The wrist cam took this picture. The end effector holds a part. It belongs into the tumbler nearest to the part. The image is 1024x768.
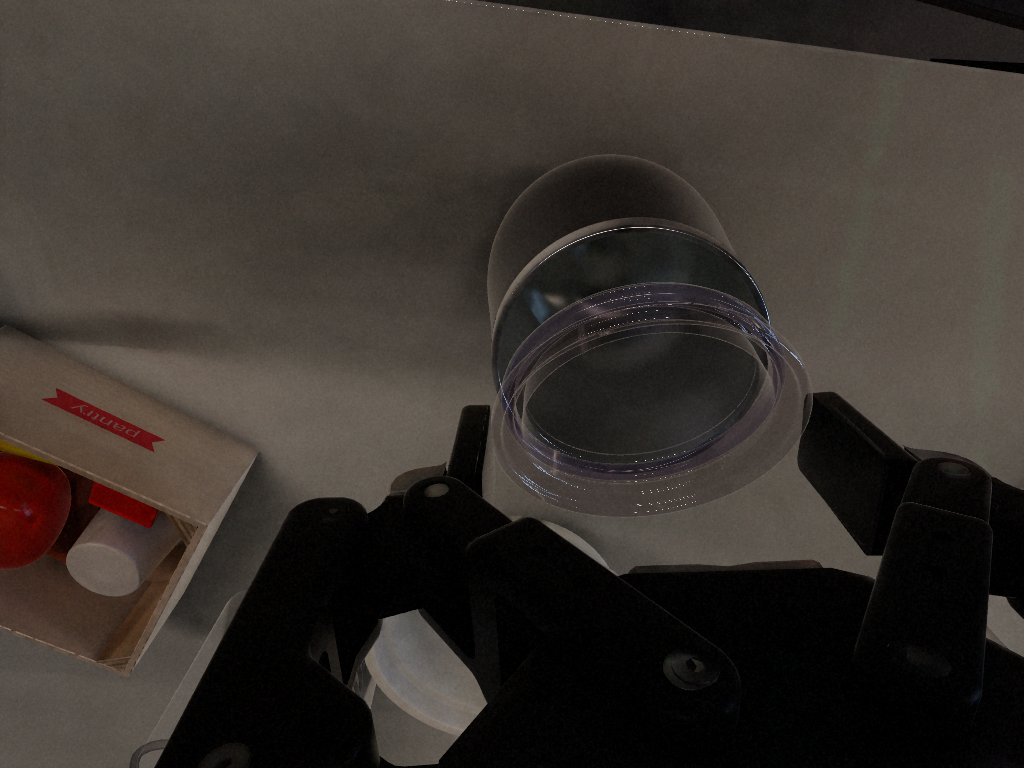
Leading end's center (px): [637, 384]
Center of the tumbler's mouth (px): [629, 363]
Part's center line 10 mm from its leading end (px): [643, 413]
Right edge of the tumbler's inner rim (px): [764, 323]
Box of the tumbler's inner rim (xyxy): [497, 232, 764, 469]
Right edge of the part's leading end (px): [772, 352]
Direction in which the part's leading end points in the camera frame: [-0.02, -0.73, 0.68]
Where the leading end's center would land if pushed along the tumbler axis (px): [631, 363]
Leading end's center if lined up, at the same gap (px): [635, 384]
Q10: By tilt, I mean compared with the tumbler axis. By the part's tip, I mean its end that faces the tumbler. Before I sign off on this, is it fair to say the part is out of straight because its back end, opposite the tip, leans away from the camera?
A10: Yes
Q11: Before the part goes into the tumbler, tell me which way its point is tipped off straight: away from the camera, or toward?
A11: Toward
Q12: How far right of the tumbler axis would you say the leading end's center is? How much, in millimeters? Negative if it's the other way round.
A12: 0.4
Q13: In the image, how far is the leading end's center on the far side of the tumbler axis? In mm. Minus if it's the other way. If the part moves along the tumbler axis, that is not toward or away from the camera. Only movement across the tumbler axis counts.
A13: 0.3
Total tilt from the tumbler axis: 19°
